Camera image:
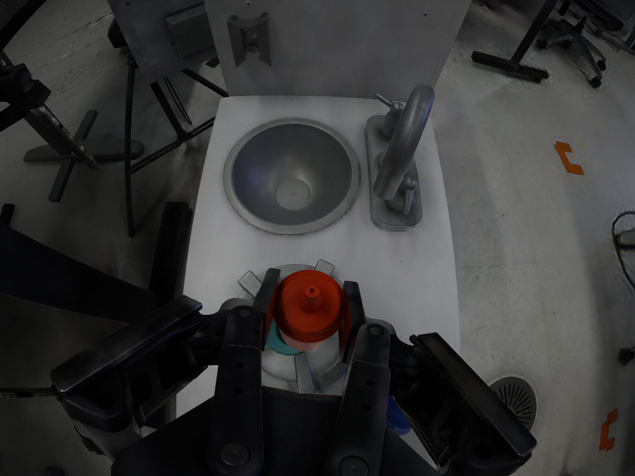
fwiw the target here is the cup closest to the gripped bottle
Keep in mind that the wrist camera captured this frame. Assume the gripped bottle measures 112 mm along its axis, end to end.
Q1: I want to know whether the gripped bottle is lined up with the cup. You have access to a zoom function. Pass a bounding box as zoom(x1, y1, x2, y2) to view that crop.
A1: zoom(220, 240, 380, 400)
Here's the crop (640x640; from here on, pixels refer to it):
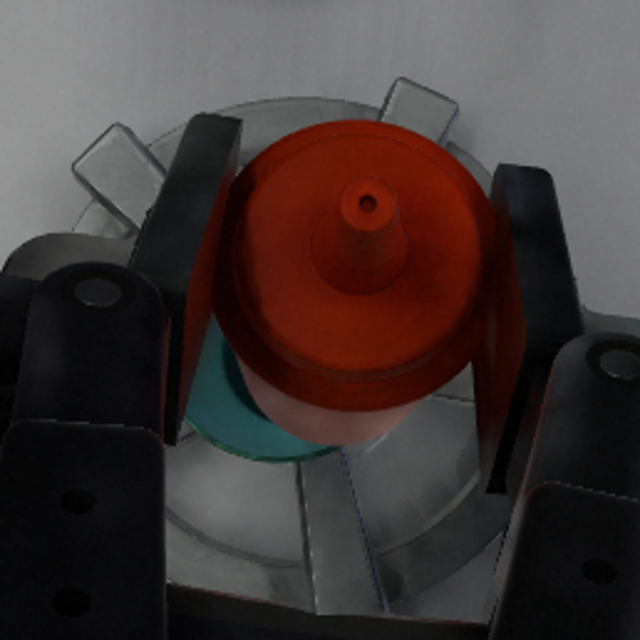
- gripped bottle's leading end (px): (336, 350)
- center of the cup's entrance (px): (279, 335)
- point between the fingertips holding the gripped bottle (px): (361, 211)
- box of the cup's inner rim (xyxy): [157, 215, 402, 457]
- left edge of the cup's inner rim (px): (156, 332)
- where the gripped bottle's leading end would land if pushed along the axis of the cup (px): (336, 353)
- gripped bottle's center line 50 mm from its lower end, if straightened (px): (332, 330)
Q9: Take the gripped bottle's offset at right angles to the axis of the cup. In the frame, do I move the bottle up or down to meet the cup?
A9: up
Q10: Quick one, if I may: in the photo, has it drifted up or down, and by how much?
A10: Down, 3.2 mm
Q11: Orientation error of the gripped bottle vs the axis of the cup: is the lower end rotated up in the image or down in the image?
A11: down
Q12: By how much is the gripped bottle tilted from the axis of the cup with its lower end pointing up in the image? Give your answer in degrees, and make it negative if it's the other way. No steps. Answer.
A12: -4
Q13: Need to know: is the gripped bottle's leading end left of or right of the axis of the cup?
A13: right
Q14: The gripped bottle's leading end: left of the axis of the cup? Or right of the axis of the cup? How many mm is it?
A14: right, 10.9 mm
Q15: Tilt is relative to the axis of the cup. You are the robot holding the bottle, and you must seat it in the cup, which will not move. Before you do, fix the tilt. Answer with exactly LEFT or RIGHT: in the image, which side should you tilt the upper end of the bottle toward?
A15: LEFT
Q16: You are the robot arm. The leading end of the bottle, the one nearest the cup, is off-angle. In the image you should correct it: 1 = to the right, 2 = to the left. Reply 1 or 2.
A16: 1
